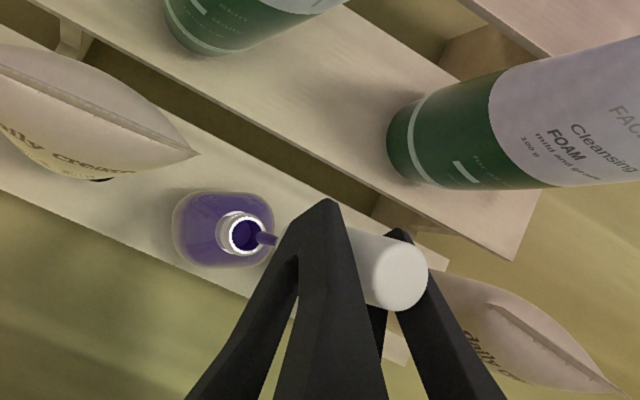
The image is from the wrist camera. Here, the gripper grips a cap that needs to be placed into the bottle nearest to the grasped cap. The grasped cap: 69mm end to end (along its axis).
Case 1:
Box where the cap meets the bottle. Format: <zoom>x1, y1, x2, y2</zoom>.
<zoom>210, 200, 310, 300</zoom>
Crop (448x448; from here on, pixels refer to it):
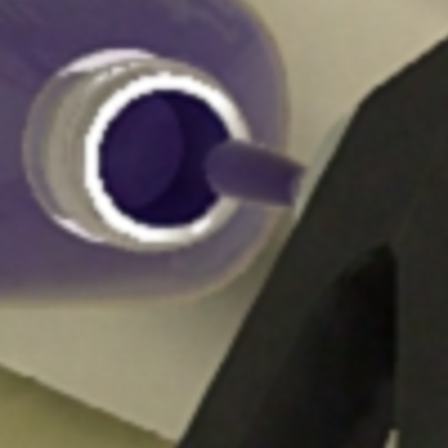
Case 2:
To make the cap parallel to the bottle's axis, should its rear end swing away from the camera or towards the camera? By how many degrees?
towards, 8.8 degrees
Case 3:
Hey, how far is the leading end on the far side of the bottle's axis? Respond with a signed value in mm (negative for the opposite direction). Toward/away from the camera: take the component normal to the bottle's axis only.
2.8
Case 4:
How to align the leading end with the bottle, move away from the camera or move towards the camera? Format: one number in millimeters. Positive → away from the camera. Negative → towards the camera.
-2.8
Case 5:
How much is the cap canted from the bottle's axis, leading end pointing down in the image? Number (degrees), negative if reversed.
-0.5
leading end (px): (225, 166)
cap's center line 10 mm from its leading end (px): (292, 185)
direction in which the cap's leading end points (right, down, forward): [-0.50, -0.07, 0.87]
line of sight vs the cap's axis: 25.5 degrees
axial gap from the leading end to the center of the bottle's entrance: 4.0 mm
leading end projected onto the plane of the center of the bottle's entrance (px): (208, 161)
